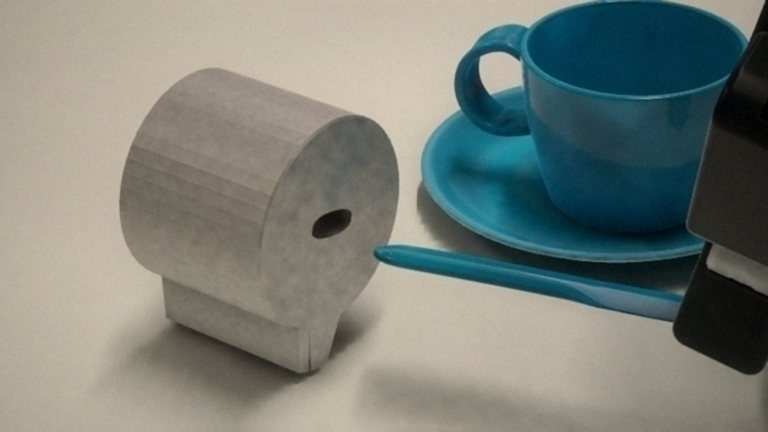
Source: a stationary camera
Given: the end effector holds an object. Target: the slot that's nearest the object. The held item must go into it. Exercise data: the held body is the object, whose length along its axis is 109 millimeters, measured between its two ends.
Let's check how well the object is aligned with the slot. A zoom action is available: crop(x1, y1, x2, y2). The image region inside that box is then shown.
crop(250, 70, 530, 350)
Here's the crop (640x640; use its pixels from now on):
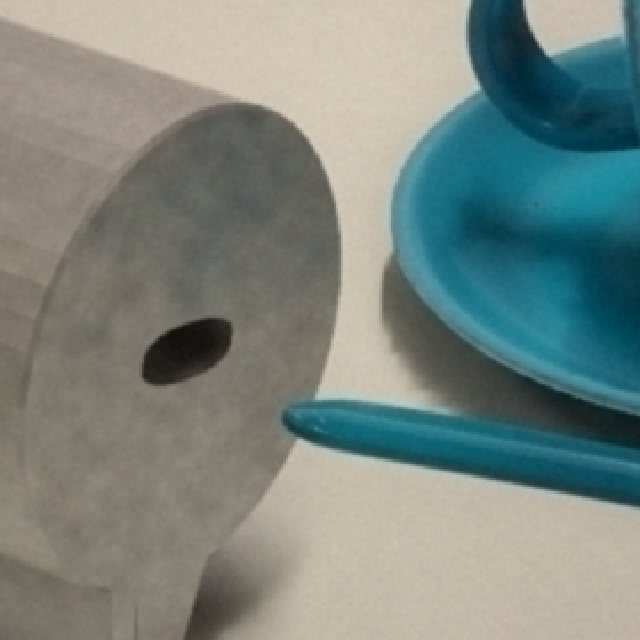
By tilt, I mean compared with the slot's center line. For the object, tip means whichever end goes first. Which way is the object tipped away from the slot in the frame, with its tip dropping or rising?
dropping
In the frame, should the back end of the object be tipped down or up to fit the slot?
down
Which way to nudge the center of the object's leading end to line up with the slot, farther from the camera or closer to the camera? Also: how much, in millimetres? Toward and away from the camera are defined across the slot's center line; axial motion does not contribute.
3 mm closer
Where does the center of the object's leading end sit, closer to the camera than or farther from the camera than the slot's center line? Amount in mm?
3 mm farther
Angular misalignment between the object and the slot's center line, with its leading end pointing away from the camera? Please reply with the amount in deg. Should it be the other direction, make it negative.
-9
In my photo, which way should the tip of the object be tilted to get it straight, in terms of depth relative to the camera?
Away from the camera
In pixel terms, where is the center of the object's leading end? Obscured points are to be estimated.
(288, 414)
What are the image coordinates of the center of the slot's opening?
(187, 351)
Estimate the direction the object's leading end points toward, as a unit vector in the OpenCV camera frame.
[-0.90, -0.16, 0.39]
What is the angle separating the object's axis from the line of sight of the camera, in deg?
67
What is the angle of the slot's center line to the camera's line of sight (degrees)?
56
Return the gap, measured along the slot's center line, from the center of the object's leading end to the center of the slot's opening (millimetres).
12
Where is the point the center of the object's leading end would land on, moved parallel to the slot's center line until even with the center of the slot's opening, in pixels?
(194, 378)
